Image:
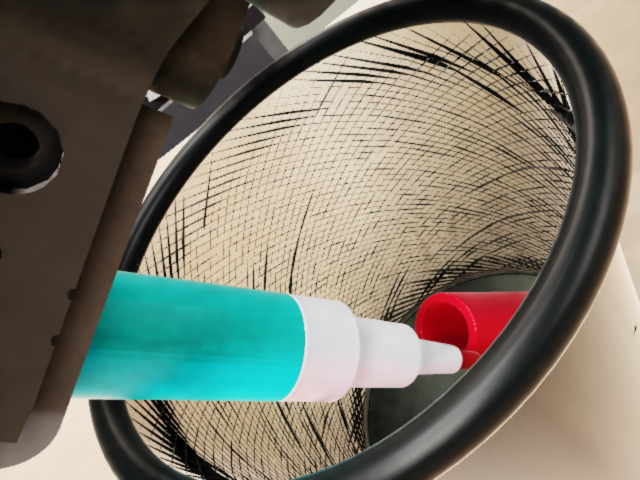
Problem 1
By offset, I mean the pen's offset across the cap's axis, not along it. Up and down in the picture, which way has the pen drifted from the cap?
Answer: Down

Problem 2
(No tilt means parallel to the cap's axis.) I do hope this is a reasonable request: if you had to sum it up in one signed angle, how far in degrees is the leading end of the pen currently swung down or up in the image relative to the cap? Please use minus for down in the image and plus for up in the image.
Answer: -10°

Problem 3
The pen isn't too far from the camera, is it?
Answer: No, it isn't.

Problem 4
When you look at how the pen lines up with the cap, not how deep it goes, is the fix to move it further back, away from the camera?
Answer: Yes

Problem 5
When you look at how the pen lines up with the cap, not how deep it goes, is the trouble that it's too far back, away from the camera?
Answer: No

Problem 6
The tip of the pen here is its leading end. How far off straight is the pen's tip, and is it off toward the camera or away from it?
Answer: 4°, toward the camera
